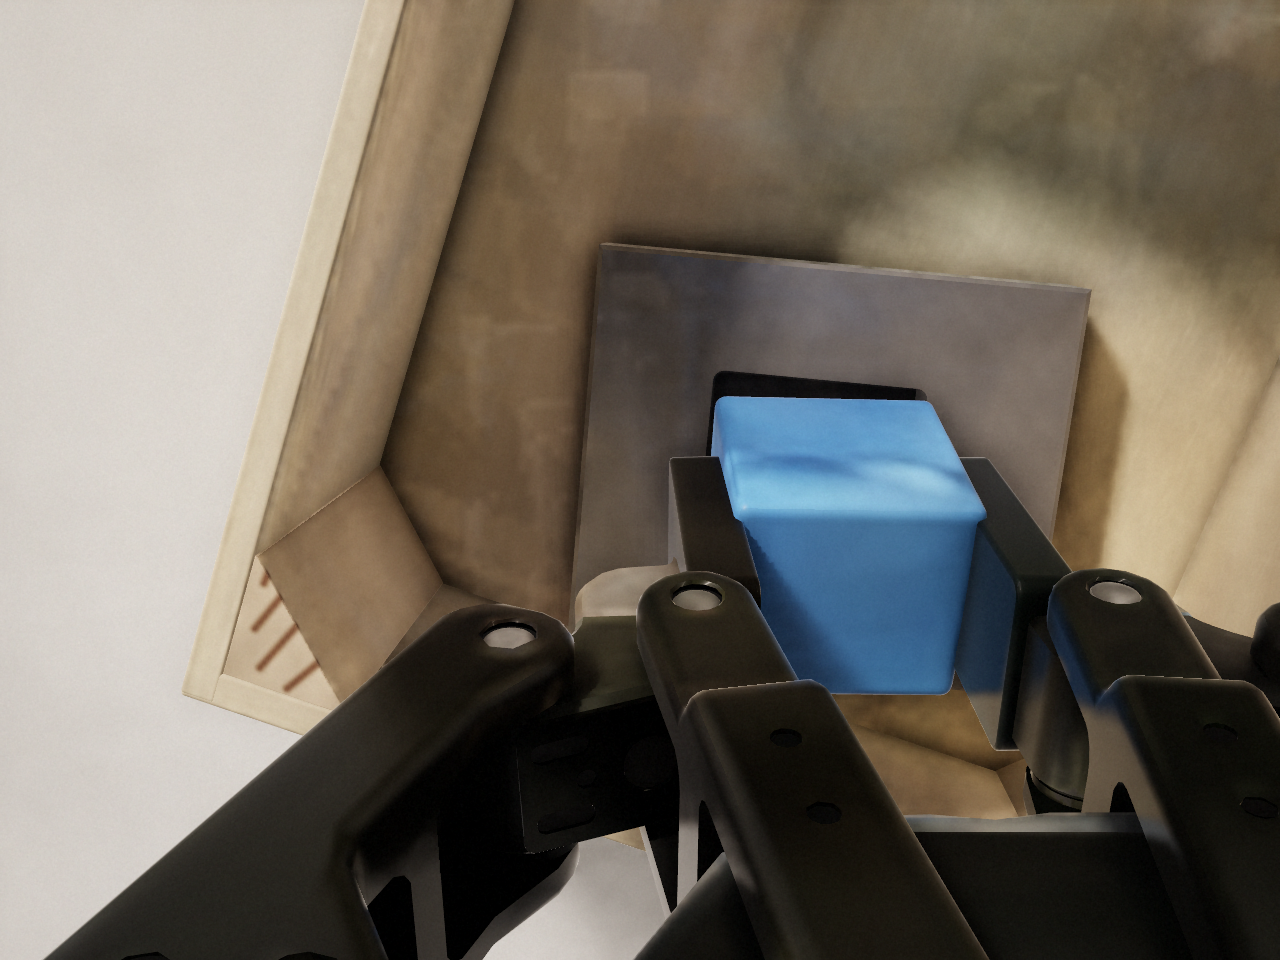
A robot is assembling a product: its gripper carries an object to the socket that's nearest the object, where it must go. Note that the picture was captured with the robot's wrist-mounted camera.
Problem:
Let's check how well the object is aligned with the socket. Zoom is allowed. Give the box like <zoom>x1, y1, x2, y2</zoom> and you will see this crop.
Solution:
<zoom>580, 270, 980, 670</zoom>
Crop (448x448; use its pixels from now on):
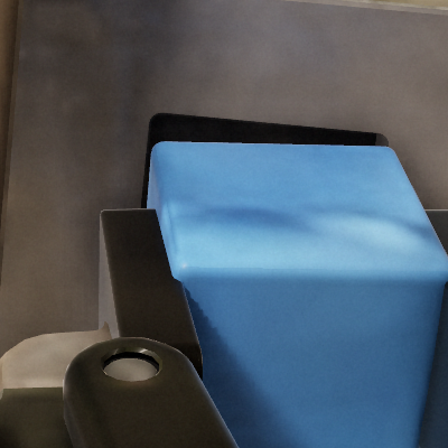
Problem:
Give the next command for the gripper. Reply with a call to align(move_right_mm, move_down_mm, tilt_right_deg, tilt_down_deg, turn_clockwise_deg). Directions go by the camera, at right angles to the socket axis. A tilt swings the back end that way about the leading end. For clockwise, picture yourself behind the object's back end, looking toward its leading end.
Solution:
align(-0.1, 0.3, -5, -19, 2)
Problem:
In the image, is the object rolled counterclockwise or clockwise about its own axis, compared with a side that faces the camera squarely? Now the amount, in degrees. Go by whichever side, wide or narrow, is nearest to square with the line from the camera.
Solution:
Clockwise, 20.4°
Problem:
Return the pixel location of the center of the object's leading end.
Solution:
(261, 240)
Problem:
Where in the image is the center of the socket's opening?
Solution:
(257, 233)
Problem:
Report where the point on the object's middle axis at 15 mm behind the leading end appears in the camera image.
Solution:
(280, 306)
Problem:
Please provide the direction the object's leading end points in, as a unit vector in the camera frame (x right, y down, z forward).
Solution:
[-0.04, -0.50, 0.86]
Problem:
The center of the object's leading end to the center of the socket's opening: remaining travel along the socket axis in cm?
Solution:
Hard to tell when looking along the axis: probably 0.2 to 2.1 cm. A look from the side would settle it.
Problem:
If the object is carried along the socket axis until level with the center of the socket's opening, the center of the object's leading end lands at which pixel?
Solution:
(257, 231)
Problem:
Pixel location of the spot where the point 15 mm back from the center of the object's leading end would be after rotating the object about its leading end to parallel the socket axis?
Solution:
(270, 266)
